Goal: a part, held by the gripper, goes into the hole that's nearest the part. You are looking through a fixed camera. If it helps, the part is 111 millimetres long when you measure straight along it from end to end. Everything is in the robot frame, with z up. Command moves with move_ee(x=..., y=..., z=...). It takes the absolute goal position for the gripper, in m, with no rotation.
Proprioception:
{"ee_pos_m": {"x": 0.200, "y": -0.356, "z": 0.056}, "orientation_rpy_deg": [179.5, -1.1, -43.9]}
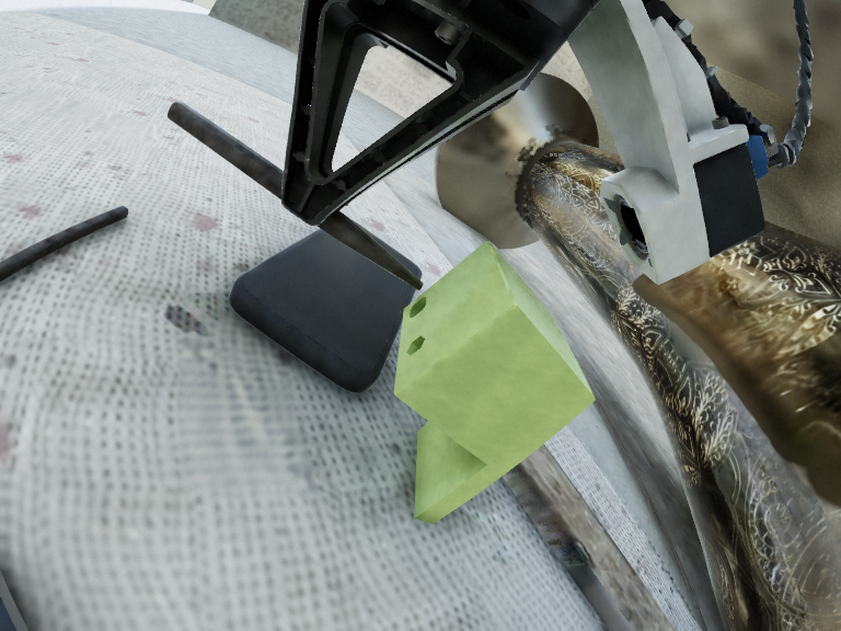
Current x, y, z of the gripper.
{"x": 0.200, "y": -0.356, "z": 0.056}
